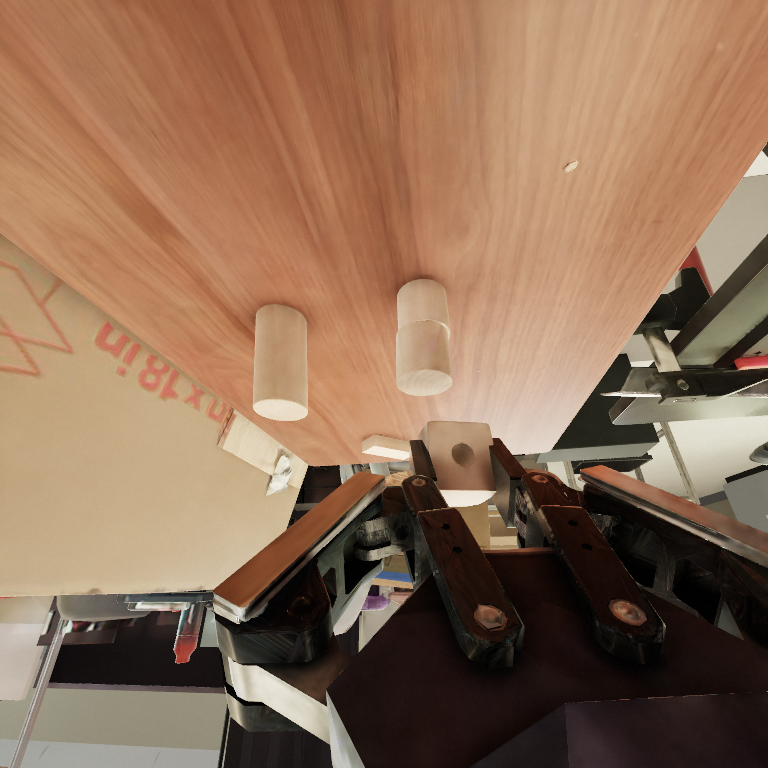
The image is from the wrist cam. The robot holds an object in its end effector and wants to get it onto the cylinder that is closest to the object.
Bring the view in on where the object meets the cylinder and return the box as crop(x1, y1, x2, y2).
crop(320, 330, 540, 550)
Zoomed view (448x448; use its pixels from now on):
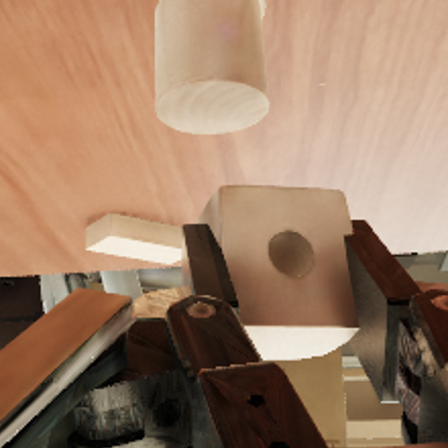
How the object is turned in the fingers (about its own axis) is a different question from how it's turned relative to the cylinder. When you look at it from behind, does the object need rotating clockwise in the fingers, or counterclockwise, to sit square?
counterclockwise
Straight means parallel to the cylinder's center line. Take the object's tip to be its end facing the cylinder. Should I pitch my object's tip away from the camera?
No.
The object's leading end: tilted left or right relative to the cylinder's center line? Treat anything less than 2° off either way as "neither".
neither
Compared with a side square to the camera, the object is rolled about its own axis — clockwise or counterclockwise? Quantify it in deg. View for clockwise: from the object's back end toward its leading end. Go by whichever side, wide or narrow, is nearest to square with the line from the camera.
20° clockwise
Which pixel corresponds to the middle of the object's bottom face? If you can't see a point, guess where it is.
[262, 211]
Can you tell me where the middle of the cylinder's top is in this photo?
[212, 110]
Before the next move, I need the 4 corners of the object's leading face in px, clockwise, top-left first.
[216, 182], [346, 188], [300, 236], [187, 232]
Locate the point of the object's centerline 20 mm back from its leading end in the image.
[272, 296]
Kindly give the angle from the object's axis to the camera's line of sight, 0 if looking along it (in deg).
68
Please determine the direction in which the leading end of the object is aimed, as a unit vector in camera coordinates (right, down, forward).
[-0.02, -0.86, 0.51]
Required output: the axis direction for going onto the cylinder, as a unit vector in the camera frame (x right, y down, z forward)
[-0.01, -0.88, 0.47]
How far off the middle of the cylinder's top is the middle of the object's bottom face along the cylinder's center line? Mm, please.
28.1 mm
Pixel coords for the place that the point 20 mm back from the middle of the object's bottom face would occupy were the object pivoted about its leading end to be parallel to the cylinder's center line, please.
[270, 297]
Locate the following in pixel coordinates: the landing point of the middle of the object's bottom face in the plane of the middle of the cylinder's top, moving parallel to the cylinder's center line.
[251, 105]
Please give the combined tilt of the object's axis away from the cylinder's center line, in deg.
2
